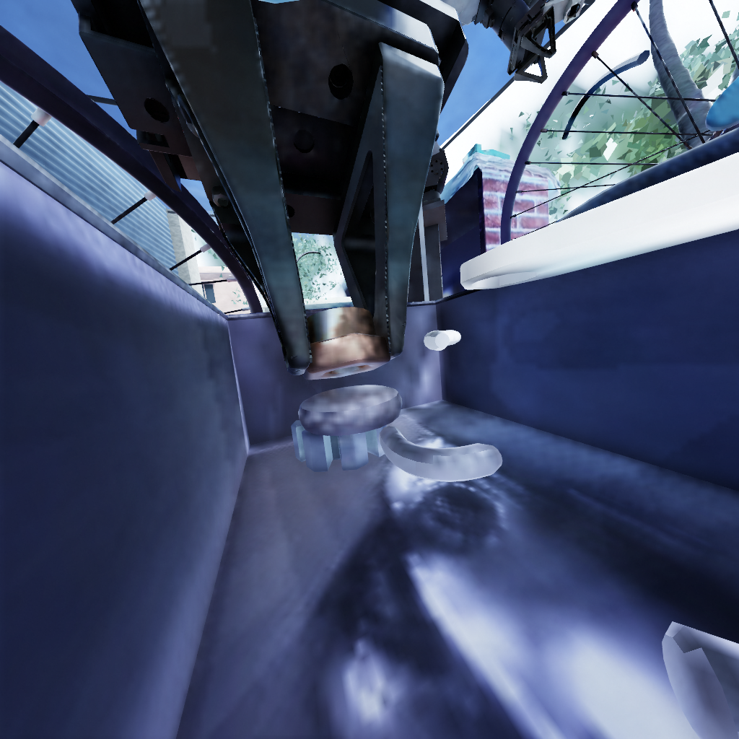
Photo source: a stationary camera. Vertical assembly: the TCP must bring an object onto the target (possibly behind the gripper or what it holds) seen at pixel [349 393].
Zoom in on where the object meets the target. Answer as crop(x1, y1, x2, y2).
crop(280, 260, 480, 460)
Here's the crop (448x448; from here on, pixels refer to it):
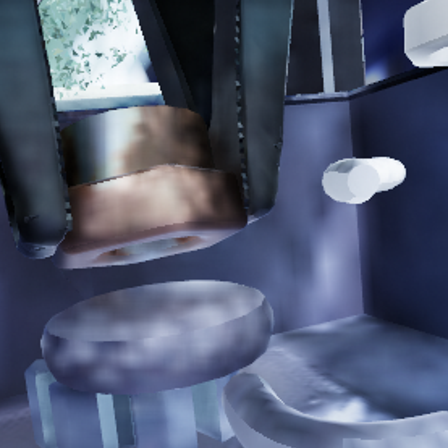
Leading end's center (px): (150, 250)
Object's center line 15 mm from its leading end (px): (130, 146)
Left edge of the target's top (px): (45, 314)
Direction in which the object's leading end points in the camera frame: [0.20, 0.97, -0.12]
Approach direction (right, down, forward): [0.11, 0.99, 0.12]
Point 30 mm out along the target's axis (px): (130, 79)
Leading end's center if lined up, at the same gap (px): (150, 249)
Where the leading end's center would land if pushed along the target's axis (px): (156, 300)

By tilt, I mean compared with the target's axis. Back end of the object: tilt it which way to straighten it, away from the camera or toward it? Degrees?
Toward the camera, 14°

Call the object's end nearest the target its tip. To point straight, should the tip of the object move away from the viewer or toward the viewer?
away

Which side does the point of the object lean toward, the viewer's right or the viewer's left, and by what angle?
The viewer's right, 4°

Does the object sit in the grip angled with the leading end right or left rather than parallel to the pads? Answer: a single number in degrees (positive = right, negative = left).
0
